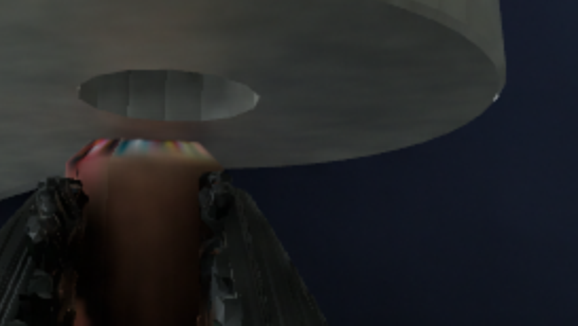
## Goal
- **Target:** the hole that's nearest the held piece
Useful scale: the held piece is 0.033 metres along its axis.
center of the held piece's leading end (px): [146, 141]
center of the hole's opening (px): [168, 97]
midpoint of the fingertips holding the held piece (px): [143, 228]
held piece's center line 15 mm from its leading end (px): [139, 295]
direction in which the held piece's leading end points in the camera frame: [0.03, -0.97, 0.25]
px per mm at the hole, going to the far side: 3.0
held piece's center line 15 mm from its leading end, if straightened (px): [137, 295]
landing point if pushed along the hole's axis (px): [147, 121]
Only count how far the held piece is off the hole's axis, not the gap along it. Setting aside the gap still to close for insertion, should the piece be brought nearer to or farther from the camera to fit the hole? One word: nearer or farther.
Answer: nearer
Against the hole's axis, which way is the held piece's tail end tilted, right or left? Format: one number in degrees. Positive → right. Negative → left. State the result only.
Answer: 0.8
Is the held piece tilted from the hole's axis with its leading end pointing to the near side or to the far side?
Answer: near side
